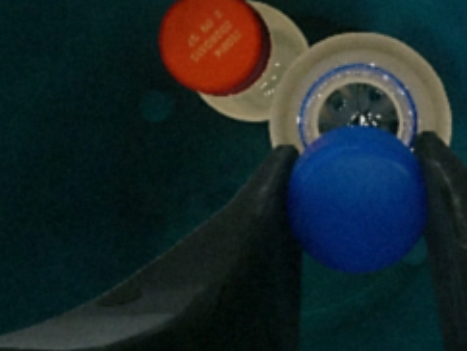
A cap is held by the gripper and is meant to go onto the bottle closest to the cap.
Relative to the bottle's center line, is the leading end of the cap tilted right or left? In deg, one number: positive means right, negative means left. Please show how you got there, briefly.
Leading end at (357, 190)
10 mm back along its center line: (358, 206)
If it were straight, that would be at (356, 195)
The difference has a component of 1.6 px right
At about 4.76 px/mm, that's 1.6 / 4.76 = 0.3 mm
Its rear end leans asin(0.3 / 10) = 2° that way, so its leading end points left
=> -2
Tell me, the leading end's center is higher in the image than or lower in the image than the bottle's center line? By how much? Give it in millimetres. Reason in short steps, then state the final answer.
Leading end at (357, 190), bottle at (357, 122)
Gap along the axis ≈ 6.2 mm
Pushed straight on, it lands at (357, 187)
Its miss has a component of 65.0 px down in the image
Scale that way ≈ 4.22 px/mm
Offset = 65.0 / 4.22 = 15.4 mm
=> Lower, 15.4 mm
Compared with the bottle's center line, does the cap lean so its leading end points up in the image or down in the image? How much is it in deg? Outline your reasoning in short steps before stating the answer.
Leading end at (357, 190)
10 mm back along its center line: (358, 206)
If it were straight, that would be at (356, 195)
The difference has a component of 11.0 px down in the image
At about 4.74 px/mm, that's 11.0 / 4.74 = 2.3 mm
Its rear end leans asin(2.3 / 10) = 13° that way, so its leading end points up in the image
=> Up, 13 degrees
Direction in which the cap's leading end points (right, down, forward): [-0.04, -0.27, 0.96]
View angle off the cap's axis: 19 degrees
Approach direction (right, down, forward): [0.00, -0.04, 1.00]
